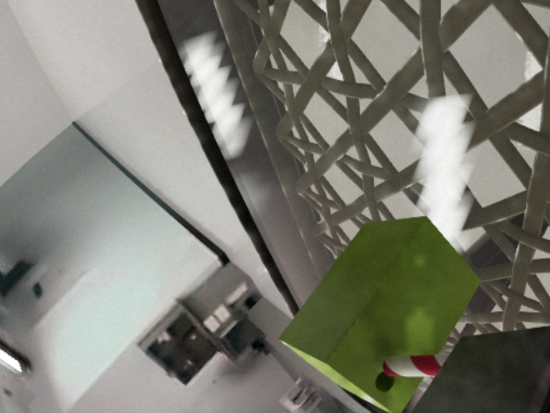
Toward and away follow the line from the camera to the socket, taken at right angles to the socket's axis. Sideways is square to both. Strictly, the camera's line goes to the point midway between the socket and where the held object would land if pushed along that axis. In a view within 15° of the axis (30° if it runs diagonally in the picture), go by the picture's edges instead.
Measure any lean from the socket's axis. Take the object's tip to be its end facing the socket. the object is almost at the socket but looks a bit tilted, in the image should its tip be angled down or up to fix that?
its tip should be angled up.

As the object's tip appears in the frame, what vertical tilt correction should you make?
Tip tilted up

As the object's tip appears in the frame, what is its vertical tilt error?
Tip tilted down

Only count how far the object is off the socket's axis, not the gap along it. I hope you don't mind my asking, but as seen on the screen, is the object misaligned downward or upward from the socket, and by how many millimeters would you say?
Upward, 5.6 mm
